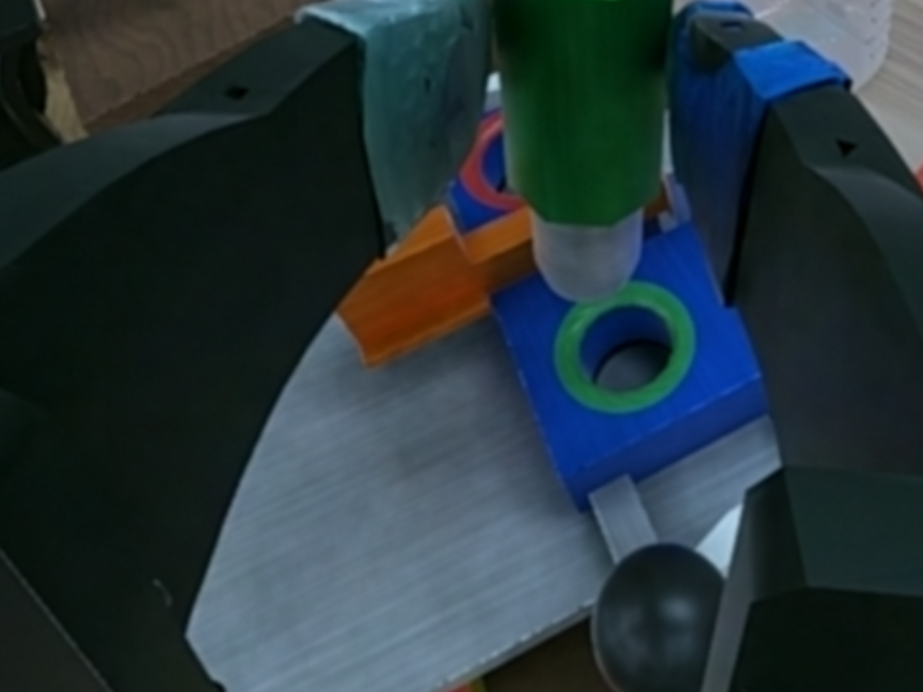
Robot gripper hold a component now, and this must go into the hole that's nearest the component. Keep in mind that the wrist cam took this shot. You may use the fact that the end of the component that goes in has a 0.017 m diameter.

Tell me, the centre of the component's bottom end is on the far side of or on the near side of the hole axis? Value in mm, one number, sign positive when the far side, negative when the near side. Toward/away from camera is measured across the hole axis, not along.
-3.8
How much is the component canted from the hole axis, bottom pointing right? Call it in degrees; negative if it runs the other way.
-12
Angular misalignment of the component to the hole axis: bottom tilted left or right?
Left
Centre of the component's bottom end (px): (587, 266)
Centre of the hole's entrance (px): (624, 343)
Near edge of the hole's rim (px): (640, 389)
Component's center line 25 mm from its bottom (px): (587, 161)
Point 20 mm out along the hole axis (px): (603, 285)
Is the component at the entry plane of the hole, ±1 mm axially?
No
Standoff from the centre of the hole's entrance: 32.2 mm
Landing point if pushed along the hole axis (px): (623, 363)
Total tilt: 12°
